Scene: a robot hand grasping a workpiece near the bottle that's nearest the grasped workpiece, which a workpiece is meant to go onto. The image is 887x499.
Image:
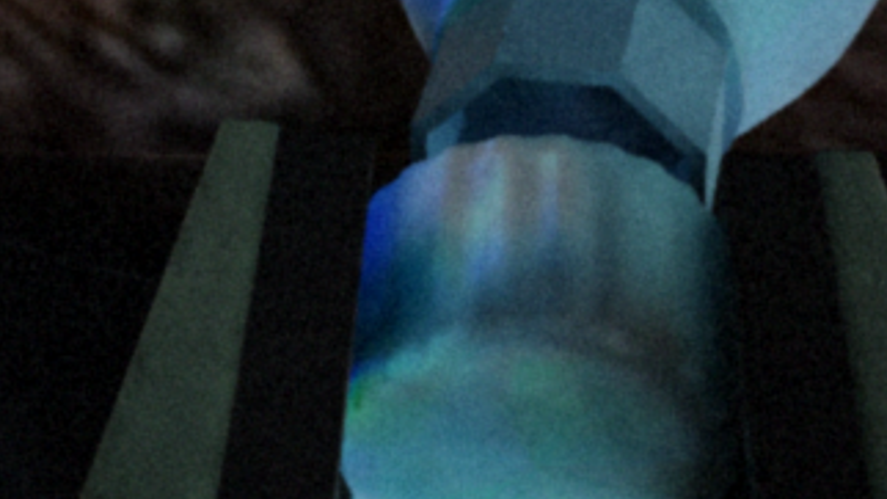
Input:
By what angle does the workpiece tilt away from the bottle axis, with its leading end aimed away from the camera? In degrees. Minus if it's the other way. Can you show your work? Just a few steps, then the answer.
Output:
Leading end at (537, 274)
10 mm back along its center line: (535, 368)
If it were straight, that would be at (516, 352)
The difference has a component of 12.4 px away from the camera
At about 9.87 px/mm, that's 12.4 / 9.87 = 1.3 mm
Its tail end leans asin(1.3 / 10) = 7° that way, so its leading end points toward the camera
Final answer: -7
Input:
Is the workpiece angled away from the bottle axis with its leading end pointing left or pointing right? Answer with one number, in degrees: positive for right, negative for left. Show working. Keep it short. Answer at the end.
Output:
Leading end at (537, 274)
10 mm back along its center line: (535, 368)
If it were straight, that would be at (516, 352)
The difference has a component of 22.9 px right
At about 12.94 px/mm, that's 22.9 / 12.94 = 1.8 mm
Its tail end leans asin(1.8 / 10) = 10° that way, so its leading end points left
Final answer: -10
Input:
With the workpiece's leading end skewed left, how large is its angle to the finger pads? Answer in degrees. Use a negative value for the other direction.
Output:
0
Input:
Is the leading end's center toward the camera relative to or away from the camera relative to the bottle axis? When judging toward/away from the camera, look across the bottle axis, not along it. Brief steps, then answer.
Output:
Leading end at (537, 274), bottle at (555, 192)
Gap along the axis ≈ 9.0 mm
Pushed straight on, it lands at (555, 210)
Its miss has a component of 16.9 px away from the camera
Scale that way ≈ 9.62 px/mm
Offset = 16.9 / 9.62 = 1.8 mm
Final answer: Away
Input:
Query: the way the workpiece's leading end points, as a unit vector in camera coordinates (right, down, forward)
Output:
[0.04, -0.68, 0.73]
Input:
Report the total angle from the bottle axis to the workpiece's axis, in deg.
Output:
13°
